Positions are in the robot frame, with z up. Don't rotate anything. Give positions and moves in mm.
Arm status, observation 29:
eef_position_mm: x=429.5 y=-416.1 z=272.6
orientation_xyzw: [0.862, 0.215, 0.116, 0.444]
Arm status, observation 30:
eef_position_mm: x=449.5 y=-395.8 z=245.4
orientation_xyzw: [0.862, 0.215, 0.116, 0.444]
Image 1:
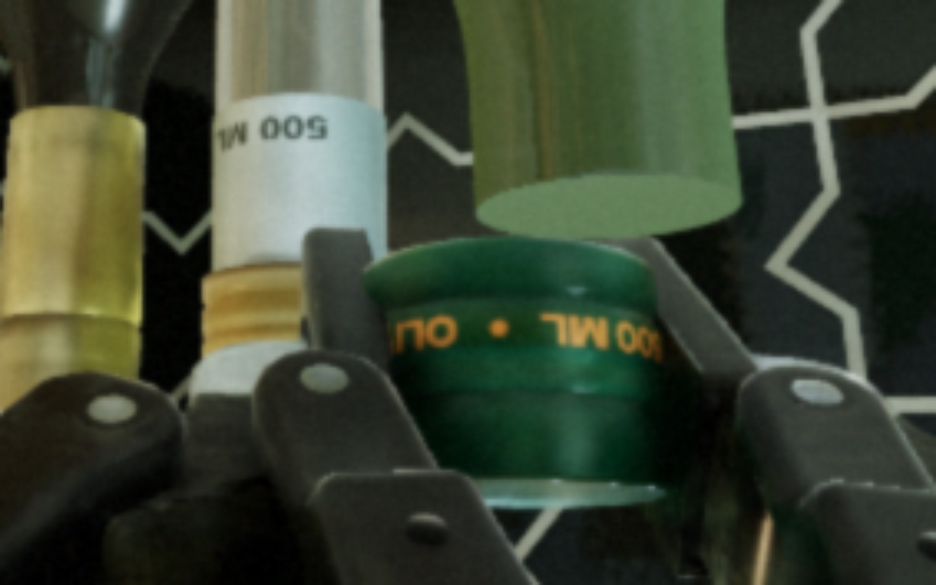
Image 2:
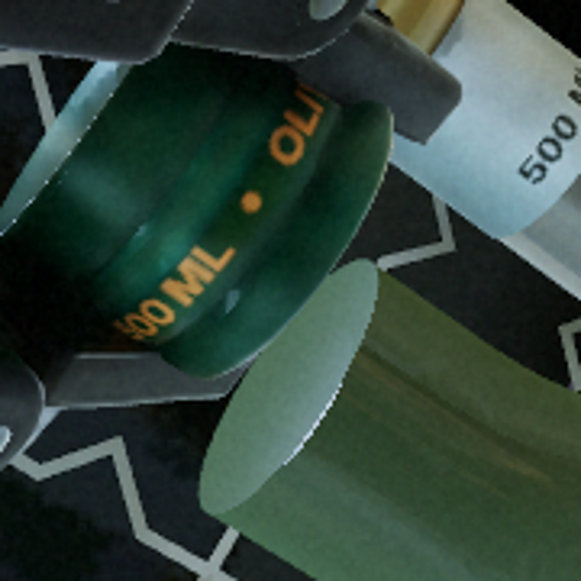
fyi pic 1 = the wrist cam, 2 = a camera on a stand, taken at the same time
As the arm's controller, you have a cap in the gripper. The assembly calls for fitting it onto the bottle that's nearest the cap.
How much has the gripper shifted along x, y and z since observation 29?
x=20.0 y=20.3 z=-27.2
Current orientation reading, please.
[0.862, 0.215, 0.116, 0.444]
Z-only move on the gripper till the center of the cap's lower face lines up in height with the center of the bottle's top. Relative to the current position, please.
x=0.0 y=0.0 z=-3.1
